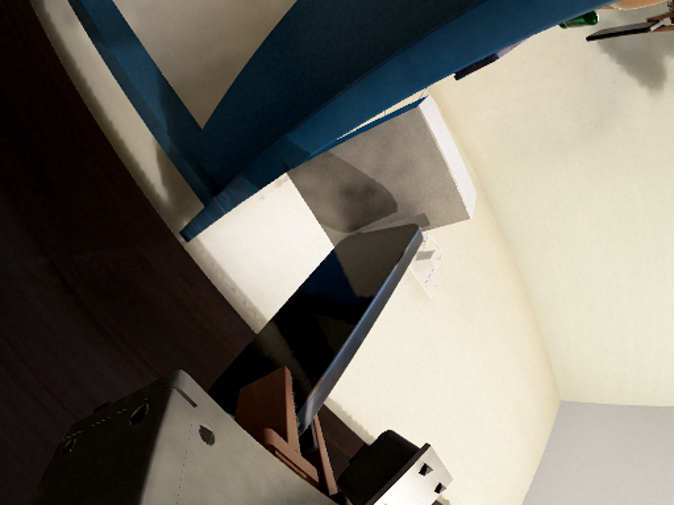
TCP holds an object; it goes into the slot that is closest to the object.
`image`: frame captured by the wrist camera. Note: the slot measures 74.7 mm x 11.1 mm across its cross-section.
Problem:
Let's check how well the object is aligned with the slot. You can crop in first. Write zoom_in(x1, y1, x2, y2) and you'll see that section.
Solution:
zoom_in(190, 130, 470, 410)
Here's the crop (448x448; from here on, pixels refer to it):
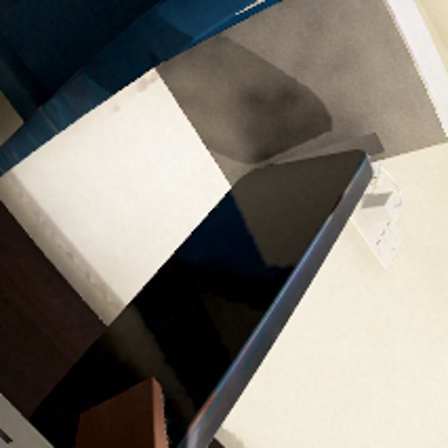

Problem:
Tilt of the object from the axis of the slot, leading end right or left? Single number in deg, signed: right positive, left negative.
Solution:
4.4

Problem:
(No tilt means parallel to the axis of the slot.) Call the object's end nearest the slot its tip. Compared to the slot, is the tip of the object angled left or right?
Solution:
Right.

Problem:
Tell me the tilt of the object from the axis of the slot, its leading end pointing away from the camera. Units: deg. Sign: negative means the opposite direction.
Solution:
-2.9

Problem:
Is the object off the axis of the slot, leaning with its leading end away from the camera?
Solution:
no

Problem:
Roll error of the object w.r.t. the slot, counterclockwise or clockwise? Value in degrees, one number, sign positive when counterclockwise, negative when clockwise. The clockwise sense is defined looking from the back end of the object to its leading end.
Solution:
-3.2

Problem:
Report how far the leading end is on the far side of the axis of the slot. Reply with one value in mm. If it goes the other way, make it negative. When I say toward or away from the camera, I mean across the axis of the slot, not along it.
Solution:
-2.1
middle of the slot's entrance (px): (313, 161)
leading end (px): (309, 166)
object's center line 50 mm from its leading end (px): (261, 231)
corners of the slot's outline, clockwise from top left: (249, 170), (375, 131), (385, 151), (260, 186)
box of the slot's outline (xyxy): [249, 131, 385, 186]
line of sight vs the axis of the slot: 38.2 degrees
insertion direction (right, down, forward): [0.42, -0.58, 0.70]
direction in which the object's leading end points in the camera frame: [0.50, -0.57, 0.65]
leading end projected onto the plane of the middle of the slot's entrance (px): (314, 158)
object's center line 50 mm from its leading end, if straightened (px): (271, 232)
